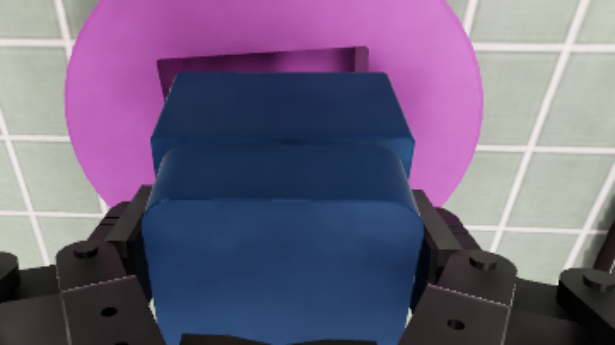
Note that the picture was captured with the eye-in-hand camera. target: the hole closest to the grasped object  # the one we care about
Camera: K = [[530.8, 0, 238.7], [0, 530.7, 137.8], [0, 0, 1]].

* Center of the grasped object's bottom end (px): x=279, y=160
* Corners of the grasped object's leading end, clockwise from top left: x=175, y=71, x=388, y=71, x=367, y=235, x=191, y=231
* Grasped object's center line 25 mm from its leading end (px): x=279, y=208
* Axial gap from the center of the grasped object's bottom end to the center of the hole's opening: 12 mm
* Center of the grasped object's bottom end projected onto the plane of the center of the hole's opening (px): x=279, y=138
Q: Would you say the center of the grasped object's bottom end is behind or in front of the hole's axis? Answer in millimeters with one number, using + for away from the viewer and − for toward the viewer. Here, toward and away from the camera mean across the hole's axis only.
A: -1
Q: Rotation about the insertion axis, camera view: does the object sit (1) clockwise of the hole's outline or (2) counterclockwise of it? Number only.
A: 1
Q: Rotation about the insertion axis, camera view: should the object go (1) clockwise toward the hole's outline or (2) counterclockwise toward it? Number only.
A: 2
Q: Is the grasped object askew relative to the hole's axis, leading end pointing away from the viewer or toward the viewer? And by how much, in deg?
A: 4.0° away
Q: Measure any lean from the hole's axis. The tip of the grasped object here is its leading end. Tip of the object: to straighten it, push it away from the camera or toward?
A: Toward
